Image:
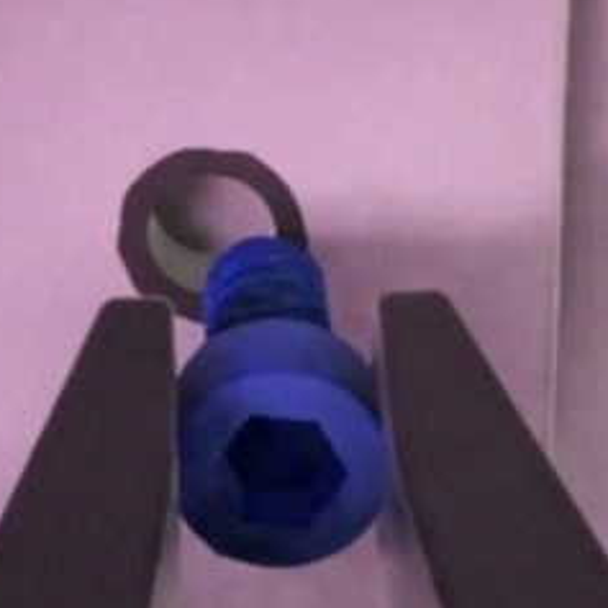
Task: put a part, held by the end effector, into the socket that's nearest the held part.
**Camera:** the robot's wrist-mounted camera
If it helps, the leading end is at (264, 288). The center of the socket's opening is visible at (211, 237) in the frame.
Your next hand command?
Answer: Tilt the part's rear end 3° toward the viewer, pivoting on its leading end. Shift the part 3.6 mm to the left and 3.4 mm toward the viewer. Then slide it straight in.

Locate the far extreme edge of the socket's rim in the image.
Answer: (212, 298)

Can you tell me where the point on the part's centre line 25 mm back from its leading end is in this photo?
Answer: (269, 447)

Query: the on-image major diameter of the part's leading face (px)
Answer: 121 px

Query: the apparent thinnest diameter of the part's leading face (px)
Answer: 112 px

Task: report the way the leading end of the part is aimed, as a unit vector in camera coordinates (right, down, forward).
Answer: [-0.02, -0.40, 0.92]

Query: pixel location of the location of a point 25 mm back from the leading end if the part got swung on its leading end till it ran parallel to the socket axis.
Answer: (270, 426)

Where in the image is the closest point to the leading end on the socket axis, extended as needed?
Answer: (211, 241)

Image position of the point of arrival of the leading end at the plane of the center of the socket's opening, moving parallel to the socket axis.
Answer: (264, 283)
